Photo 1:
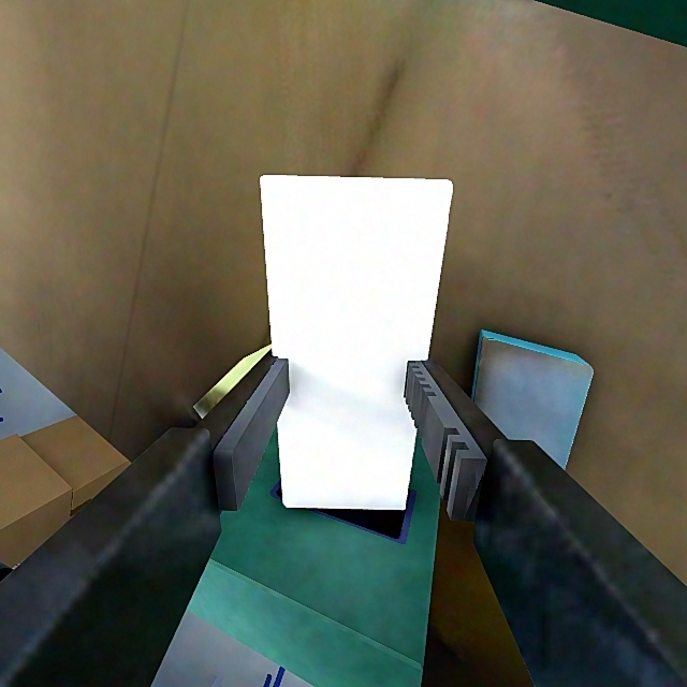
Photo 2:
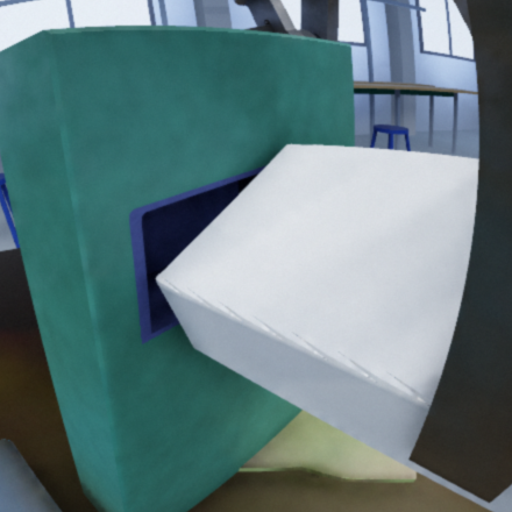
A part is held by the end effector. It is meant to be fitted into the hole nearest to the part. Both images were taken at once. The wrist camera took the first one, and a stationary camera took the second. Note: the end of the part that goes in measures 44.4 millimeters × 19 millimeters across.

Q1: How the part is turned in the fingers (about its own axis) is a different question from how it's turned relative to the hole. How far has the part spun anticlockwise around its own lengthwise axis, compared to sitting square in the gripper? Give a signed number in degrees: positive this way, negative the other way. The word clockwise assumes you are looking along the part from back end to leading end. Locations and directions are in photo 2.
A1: 1
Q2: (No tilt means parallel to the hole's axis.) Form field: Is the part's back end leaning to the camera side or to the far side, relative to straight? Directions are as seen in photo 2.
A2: The back end leans 4° to the camera side.
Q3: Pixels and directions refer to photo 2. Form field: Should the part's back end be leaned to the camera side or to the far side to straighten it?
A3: The back end should be leaned 4° to the far side.
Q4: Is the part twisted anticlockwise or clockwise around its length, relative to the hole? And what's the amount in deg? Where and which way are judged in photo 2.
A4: 22° anticlockwise
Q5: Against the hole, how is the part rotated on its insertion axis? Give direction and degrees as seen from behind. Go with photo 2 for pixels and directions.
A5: Anticlockwise 22°
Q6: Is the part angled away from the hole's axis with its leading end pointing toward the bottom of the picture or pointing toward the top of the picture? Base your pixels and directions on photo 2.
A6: Down
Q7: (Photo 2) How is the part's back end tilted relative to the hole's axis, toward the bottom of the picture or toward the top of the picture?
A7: Up
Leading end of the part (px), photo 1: (344, 489)
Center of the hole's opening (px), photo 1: (343, 492)
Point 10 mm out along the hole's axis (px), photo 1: (343, 471)
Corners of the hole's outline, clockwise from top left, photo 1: (303, 459), (410, 491), (398, 540), (273, 494)
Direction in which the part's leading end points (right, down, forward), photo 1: [-0.02, 0.94, 0.35]
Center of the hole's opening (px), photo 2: (237, 236)
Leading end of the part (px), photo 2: (244, 237)
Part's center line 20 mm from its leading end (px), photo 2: (331, 258)
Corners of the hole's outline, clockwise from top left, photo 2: (140, 214), (298, 160), (295, 250), (151, 334)
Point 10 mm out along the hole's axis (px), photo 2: (277, 249)
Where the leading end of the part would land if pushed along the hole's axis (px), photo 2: (236, 235)
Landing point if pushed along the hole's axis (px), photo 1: (344, 493)
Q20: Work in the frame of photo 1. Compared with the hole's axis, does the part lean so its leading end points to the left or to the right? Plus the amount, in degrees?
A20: 0°
